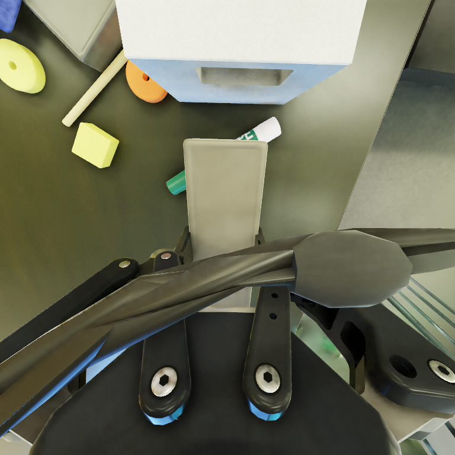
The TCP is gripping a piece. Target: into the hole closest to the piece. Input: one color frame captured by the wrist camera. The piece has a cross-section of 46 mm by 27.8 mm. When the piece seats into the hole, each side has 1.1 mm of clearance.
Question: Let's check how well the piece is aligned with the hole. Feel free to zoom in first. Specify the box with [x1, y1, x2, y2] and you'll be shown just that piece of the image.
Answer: [80, 50, 350, 320]
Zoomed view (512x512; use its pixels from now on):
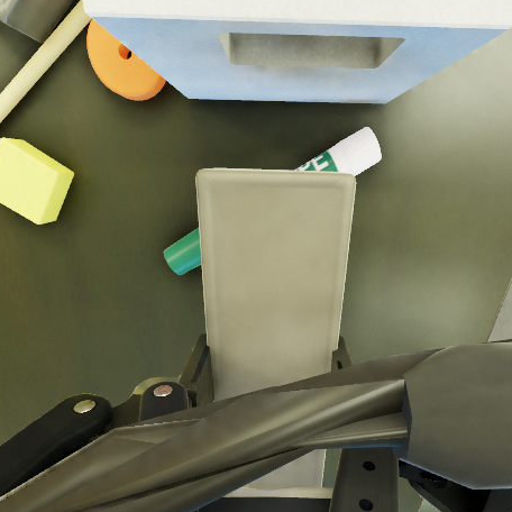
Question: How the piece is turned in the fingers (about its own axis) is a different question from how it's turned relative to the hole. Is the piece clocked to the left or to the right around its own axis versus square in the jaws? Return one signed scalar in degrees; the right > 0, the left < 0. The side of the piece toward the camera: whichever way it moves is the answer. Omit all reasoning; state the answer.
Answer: -1
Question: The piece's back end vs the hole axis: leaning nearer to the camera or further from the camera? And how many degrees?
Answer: further, 1°
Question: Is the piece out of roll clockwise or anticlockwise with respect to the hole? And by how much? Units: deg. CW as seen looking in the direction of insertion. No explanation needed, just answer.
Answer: anticlockwise, 1°
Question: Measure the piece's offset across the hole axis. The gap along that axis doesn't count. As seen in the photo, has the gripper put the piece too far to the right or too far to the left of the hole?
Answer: It has put it too far to the left.
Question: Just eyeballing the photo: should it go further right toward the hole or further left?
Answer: It should go further right.
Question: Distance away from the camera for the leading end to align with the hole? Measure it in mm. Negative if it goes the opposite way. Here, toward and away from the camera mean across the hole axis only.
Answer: +5.4
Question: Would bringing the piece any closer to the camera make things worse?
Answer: Yes
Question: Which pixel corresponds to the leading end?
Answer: [276, 170]
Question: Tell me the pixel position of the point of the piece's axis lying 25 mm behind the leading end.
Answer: [275, 250]
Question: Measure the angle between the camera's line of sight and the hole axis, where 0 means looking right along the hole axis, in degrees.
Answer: 76°
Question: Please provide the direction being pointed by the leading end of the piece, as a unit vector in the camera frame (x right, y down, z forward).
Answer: [0.03, -0.90, -0.44]
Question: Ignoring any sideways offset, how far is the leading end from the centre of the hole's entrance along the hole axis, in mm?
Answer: 31.1 mm
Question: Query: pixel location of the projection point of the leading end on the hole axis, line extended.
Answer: [302, 170]
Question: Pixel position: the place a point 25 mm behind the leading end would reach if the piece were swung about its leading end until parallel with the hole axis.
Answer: [275, 250]
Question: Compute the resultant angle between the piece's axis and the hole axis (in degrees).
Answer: 1°
